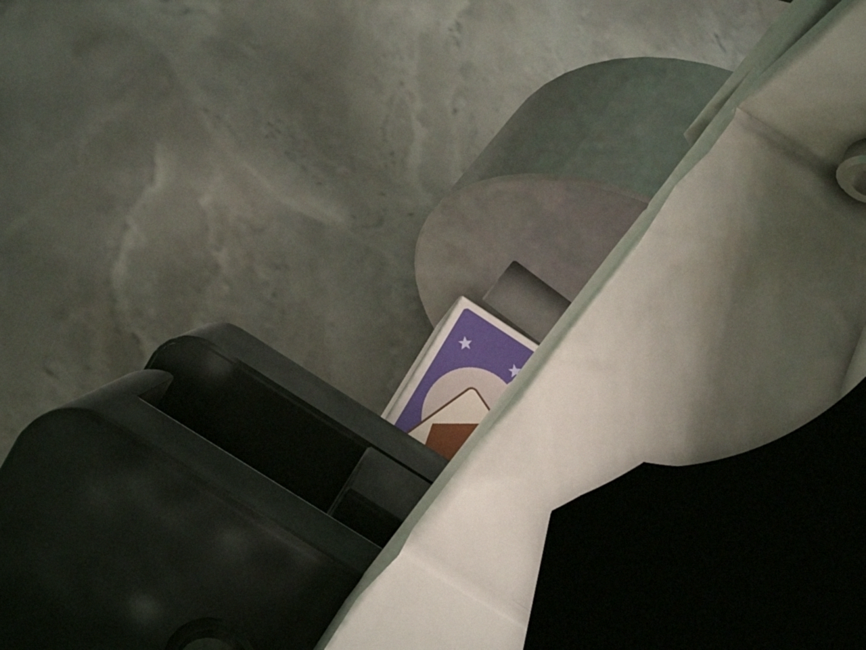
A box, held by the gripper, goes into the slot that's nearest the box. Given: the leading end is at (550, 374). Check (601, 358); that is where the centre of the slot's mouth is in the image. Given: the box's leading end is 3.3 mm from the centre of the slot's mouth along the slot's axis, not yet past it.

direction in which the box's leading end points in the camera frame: [0.47, -0.75, 0.46]
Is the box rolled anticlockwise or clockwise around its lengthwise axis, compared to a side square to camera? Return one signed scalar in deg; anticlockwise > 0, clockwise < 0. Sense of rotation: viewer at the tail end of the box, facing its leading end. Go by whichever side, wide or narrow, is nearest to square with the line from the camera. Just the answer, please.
-13
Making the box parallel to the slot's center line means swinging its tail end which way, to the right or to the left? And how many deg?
left, 4°
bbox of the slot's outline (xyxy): [481, 259, 735, 448]
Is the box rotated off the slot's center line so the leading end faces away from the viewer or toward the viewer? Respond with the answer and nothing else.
toward
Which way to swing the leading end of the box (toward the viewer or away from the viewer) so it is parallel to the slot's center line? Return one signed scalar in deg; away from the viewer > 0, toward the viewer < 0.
+2
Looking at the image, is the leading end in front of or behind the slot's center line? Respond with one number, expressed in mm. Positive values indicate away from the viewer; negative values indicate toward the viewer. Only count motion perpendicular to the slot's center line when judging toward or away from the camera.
+11.1
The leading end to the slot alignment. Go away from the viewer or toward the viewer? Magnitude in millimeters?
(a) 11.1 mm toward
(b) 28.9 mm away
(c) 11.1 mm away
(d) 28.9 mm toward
a
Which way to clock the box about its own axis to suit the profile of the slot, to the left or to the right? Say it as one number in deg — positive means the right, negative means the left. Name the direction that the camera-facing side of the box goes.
0
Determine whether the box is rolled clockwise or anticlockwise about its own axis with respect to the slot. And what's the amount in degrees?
0°
